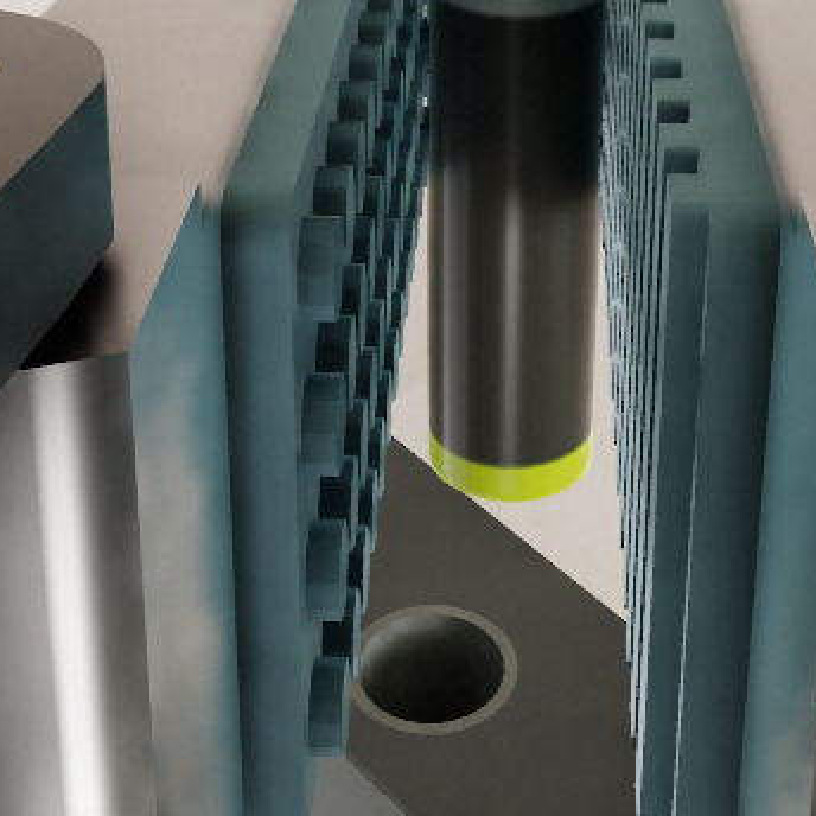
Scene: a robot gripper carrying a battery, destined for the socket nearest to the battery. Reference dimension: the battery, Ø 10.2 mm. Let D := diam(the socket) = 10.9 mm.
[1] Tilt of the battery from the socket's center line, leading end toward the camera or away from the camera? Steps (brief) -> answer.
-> If it were straight, the battery would be seen about 49° from end-on
It's seen about 53° from end-on
Its tail end leans 53 - 49 = 4° away from the camera, so its leading end points toward the camera
So: Toward
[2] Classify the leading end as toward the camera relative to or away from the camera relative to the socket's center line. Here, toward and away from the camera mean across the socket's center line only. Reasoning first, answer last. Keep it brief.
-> Leading end at (509, 459), socket at (431, 667)
Gap along the axis ≈ 28.7 mm
Pushed straight in, it lands at (507, 765)
Its miss has a component of 98.9 px toward the camera
Scale that way ≈ 10.45 px/mm
Offset = 98.9 / 10.45 = 9.5 mm
So: Toward
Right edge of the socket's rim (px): (504, 666)
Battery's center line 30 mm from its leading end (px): (517, 24)
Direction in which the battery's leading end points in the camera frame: [-0.01, 0.86, 0.51]
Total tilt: 4°
